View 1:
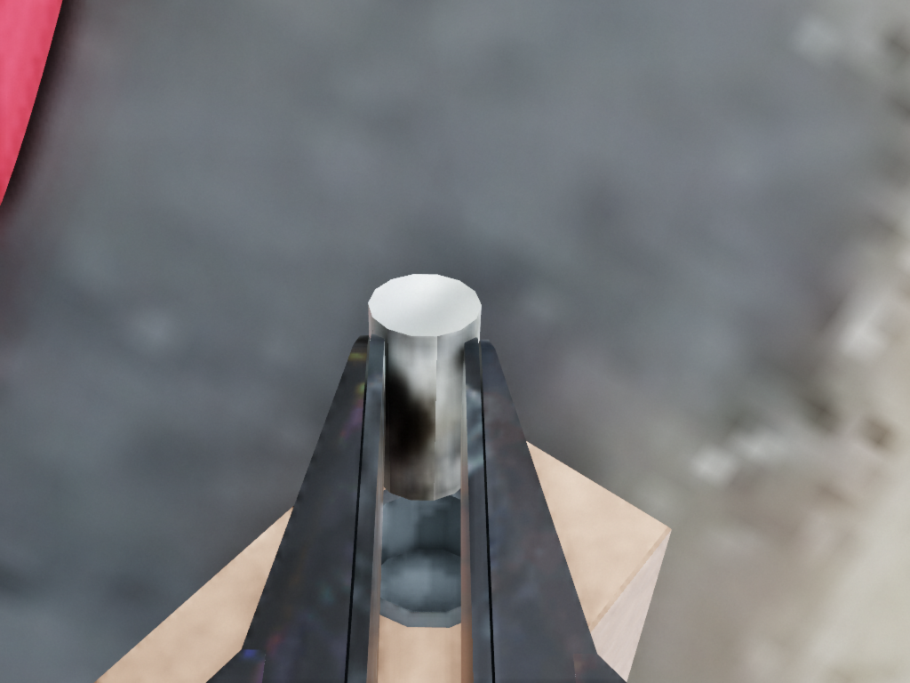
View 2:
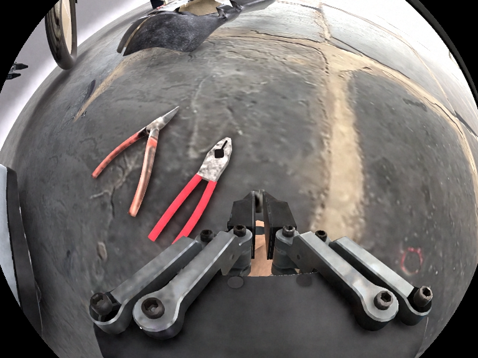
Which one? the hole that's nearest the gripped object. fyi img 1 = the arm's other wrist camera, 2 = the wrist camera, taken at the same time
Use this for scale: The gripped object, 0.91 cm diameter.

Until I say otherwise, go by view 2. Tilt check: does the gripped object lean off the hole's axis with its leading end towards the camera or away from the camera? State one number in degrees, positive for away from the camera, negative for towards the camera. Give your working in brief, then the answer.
If it were straight, the gripped object would be seen about 72° from end-on
It's seen about 80° from end-on
Its rear end leans 80 - 72 = 8° away from the camera, so its leading end points towards the camera
Final answer: -8

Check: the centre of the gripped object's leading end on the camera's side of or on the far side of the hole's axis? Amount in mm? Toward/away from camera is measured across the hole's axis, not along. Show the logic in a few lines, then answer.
View 2: leading end at [258, 212], hole at [258, 230]
View 1: leading end at [422, 465], hole at [429, 549]
Let g be the gap along the axis, d the offset away from view 2's camera, and s the offset to the right in view 2
s ≈ -0.7 mm
In view 2 it looks 14.4 mm out along the axis: 0.91 g + 0.41 d = 14.4
In view 1 it looks 7.5 mm out along the axis: 0.56 g + 0.82 d - 0.02 s = 7.5
Solving: g = 16.9 mm, d = -2.4 mm
Final answer: 2.4 mm to the camera's side

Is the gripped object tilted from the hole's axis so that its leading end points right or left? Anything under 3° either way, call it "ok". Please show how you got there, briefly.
Leading end at [258, 212]
10 mm back along its center line: [258, 199]
If it were straight, that would be at [258, 199]
The difference has a component of 0.1 px left
At about 1.29 px/mm, that's 0.1 / 1.29 = 0.1 mm
Its rear end leans asin(0.1 / 10) = 1° that way, so its leading end points right
Final answer: ok
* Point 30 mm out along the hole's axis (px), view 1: [433, 343]
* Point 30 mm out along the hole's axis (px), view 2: [259, 195]
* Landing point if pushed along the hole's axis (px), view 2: [257, 231]
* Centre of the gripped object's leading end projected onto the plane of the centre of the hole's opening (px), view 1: [421, 570]
